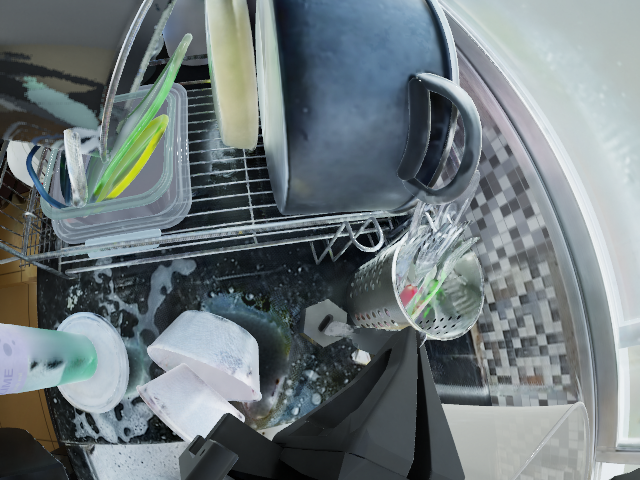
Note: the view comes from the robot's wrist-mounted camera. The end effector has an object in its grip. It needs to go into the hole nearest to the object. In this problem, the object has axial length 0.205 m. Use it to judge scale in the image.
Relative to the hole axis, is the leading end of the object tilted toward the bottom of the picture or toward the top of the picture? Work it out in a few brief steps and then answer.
Leading end at (328, 327)
50 mm back along its center line: (338, 330)
If it were straight, that would be at (343, 325)
The difference has a component of 3.9 px toward the bottom of the picture
At about 1.04 px/mm, that's 3.9 / 1.04 = 3.8 mm
Its rear end leans asin(3.8 / 50) = 4° that way, so its leading end points toward the top of the picture
So: Up

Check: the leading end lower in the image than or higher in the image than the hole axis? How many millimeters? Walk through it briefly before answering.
Leading end at (328, 327), hole at (325, 322)
Gap along the axis ≈ 3.3 mm
Pushed straight in, it lands at (327, 327)
Its miss has a component of 4.8 px toward the bottom of the picture
Scale that way ≈ 0.87 px/mm
Offset = 4.8 / 0.87 = 5.5 mm
So: Lower, 5.5 mm

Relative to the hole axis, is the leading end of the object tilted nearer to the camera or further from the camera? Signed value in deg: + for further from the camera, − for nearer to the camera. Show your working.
If it were straight, the object would be seen about 16° from end-on
It's seen about 11° from end-on
Its rear end leans 16 - 11 = 5° nearer to the camera, so its leading end points further from the camera
So: +5
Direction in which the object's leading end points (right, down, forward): [-0.16, 0.25, 0.95]
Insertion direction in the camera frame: [-0.25, 0.33, 0.91]
